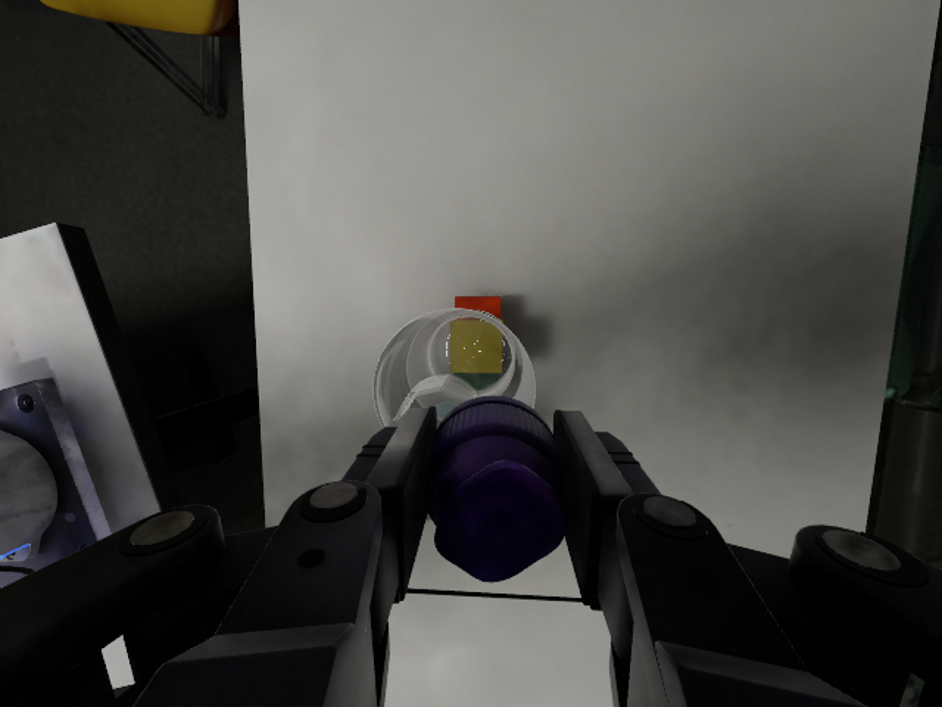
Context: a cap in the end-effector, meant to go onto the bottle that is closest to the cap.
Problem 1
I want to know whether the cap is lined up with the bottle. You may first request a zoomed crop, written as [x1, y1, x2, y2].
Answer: [300, 270, 690, 660]
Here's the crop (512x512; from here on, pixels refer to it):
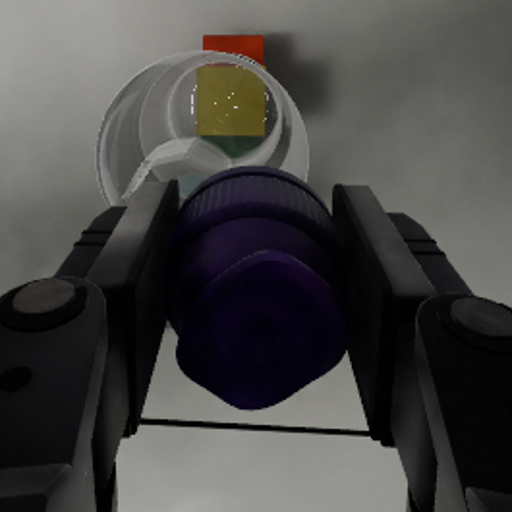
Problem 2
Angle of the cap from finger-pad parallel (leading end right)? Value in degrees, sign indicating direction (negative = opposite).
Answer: 0
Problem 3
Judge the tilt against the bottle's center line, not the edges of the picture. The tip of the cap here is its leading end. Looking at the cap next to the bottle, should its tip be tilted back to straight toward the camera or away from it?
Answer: Its tip should be tilted back away from the camera.
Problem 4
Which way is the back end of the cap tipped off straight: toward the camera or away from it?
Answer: The back end is tipped away from the camera.
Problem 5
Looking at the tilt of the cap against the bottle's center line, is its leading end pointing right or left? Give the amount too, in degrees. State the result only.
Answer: Left, 2 degrees
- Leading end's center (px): [254, 243]
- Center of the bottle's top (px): [177, 211]
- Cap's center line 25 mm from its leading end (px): [255, 326]
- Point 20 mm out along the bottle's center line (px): [161, 245]
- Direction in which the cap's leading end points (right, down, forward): [0.05, -0.21, 0.98]
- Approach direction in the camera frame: [0.06, -0.11, 0.99]
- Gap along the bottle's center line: 14 mm
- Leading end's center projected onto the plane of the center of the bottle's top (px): [253, 219]
